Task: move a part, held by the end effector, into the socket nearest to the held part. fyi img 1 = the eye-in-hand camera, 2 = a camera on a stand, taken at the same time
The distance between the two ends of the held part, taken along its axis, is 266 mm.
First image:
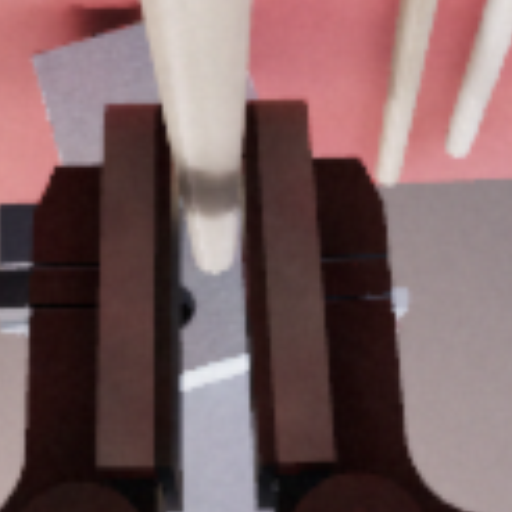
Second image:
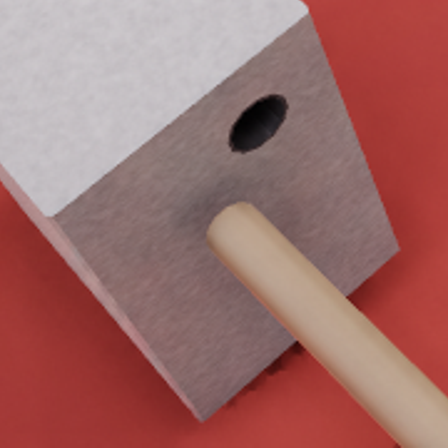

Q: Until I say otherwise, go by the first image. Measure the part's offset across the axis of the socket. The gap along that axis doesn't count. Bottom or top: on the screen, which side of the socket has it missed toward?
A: top
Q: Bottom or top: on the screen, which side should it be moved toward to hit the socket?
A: bottom
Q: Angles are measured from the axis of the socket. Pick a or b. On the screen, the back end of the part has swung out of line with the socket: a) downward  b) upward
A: a
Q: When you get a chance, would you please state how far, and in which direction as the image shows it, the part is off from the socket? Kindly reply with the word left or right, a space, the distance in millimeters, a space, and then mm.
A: right 7.2 mm
